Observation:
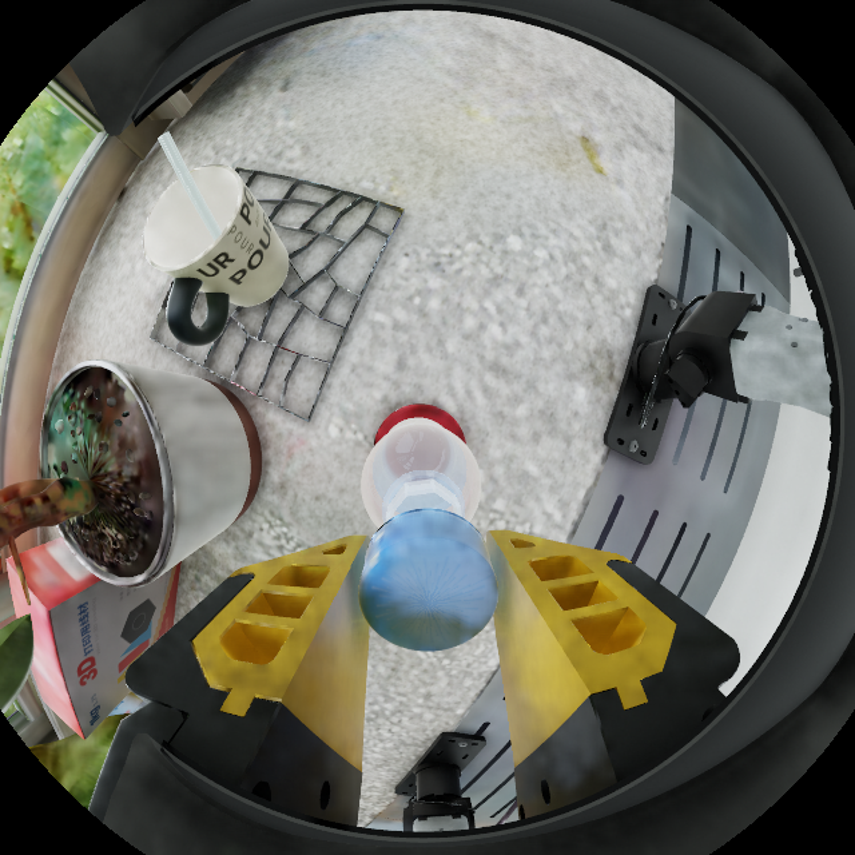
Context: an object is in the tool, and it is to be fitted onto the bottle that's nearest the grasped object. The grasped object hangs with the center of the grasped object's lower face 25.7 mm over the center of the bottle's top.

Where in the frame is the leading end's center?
[427, 563]
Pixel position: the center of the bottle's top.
[425, 526]
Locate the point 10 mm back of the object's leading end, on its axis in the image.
[428, 582]
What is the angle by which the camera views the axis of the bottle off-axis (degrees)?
19
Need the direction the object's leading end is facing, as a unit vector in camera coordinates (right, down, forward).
[-0.02, -0.10, 0.99]
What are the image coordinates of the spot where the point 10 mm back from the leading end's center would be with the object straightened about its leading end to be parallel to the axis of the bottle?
[428, 580]
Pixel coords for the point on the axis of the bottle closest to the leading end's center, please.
[428, 557]
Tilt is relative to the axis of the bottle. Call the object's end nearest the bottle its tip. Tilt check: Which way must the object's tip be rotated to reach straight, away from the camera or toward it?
The tip must be rotated 3° away from the camera.
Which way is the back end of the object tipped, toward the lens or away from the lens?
Away from the lens
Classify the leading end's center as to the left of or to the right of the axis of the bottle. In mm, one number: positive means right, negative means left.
-0.3
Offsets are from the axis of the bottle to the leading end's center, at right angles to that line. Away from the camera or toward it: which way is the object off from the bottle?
away
